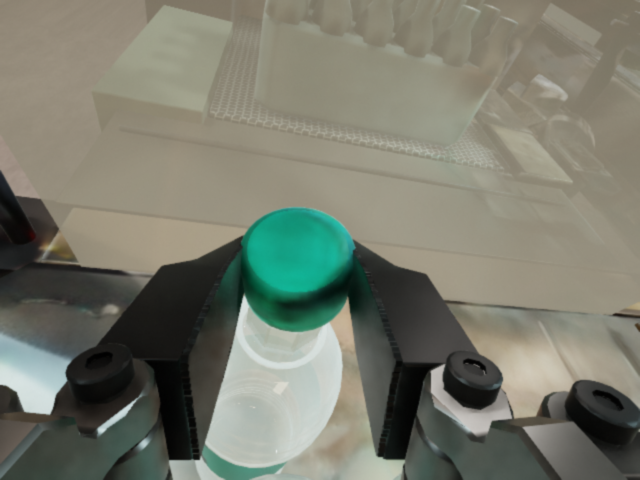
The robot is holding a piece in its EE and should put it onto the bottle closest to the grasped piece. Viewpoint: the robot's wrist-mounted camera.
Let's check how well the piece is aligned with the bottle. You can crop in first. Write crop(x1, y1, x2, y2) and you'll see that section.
crop(230, 210, 410, 390)
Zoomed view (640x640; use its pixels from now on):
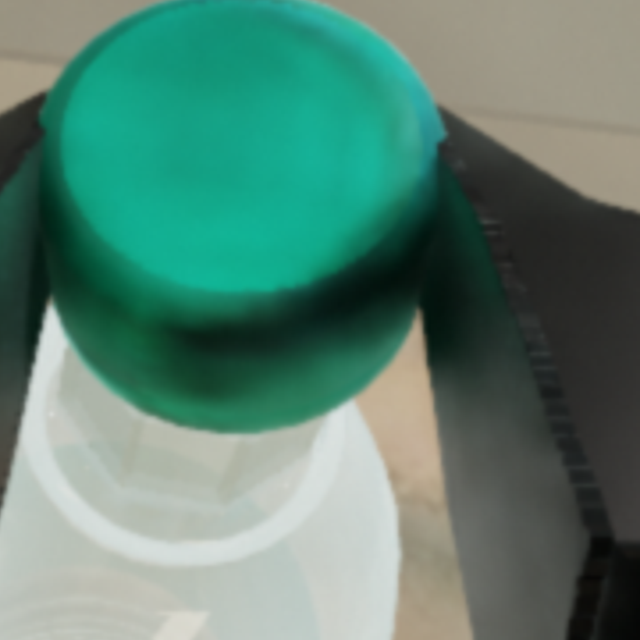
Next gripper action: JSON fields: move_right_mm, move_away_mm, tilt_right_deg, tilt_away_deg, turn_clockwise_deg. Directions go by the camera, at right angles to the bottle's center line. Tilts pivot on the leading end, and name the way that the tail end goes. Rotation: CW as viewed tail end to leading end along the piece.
{"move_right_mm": -0.3, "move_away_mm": -0.3, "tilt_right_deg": 8, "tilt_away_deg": 7, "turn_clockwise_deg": 0}
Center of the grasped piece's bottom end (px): (238, 257)
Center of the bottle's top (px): (217, 310)
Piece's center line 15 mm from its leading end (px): (242, 154)
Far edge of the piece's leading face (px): (283, 114)
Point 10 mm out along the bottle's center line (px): (239, 244)
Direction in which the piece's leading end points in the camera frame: [-0.07, 0.60, 0.79]
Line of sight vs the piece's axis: 30°
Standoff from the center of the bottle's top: 8 mm
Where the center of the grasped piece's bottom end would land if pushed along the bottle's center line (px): (221, 308)
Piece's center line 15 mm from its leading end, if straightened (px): (277, 143)
